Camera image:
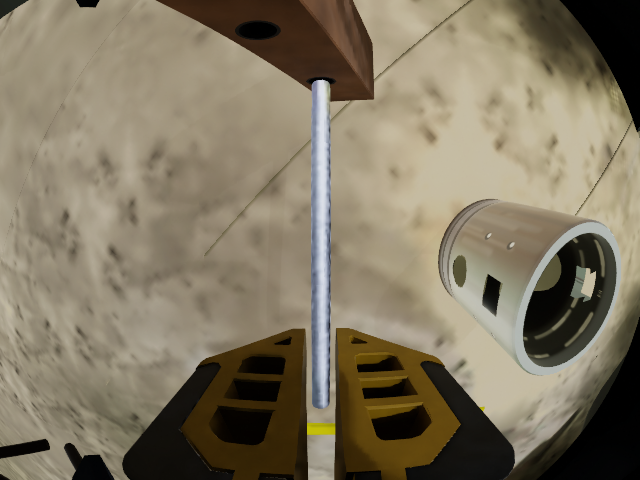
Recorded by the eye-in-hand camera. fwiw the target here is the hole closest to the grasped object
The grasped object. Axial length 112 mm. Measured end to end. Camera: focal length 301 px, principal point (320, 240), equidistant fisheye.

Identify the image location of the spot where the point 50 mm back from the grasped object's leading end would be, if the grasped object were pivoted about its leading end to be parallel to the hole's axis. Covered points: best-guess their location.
(321, 227)
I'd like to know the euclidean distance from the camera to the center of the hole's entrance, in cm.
11.5 cm
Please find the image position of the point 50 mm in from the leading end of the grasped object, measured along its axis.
(321, 230)
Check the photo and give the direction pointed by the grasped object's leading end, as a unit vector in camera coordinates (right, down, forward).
[0.00, -1.00, -0.03]
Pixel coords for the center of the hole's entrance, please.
(321, 81)
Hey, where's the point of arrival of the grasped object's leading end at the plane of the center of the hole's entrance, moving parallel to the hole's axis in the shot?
(320, 74)
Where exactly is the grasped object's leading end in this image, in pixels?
(320, 83)
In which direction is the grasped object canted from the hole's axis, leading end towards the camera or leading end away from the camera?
away
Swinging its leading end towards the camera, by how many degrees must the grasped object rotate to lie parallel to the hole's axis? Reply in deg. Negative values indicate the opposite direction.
+11
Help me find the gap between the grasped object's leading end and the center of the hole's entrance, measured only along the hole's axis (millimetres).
3 mm
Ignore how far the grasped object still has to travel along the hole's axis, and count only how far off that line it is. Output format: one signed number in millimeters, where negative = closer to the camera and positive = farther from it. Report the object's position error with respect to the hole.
-8
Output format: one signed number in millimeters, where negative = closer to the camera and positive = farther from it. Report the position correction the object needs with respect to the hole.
8
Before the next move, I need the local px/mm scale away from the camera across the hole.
0.8
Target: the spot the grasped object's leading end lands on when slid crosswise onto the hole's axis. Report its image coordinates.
(321, 89)
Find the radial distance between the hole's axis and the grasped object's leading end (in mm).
8 mm
